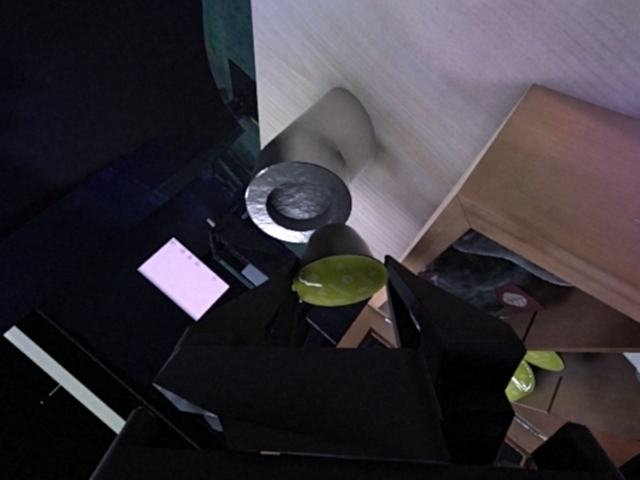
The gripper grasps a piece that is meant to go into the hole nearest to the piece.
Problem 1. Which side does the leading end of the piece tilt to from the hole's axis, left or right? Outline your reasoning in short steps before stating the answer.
Leading end at (333, 237)
30 mm back along its center line: (338, 276)
If it were straight, that would be at (335, 276)
The difference has a component of 3.5 px right
At about 1.75 px/mm, that's 3.5 / 1.75 = 2.0 mm
Its back end leans asin(2.0 / 30) = 4° that way, so its leading end points left
So: Left
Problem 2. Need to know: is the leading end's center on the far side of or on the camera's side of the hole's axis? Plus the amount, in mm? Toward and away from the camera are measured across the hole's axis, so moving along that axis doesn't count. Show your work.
Leading end at (333, 237), hole at (299, 209)
Gap along the axis ≈ 17.8 mm
Pushed straight in, it lands at (331, 218)
Its miss has a component of 8.8 px away from the camera
Scale that way ≈ 1.07 px/mm
Offset = 8.8 / 1.07 = 8.2 mm
So: Far side, 8.2 mm
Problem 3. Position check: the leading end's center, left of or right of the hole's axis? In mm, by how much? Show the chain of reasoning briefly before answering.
Leading end at (333, 237), hole at (299, 209)
Gap along the axis ≈ 17.8 mm
Pushed straight in, it lands at (331, 218)
Its miss has a component of 32.2 px right
Scale that way ≈ 1.45 px/mm
Offset = 32.2 / 1.45 = 22.2 mm
So: Right, 22.2 mm
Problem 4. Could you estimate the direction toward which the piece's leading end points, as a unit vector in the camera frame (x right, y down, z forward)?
[-0.08, -0.76, 0.65]
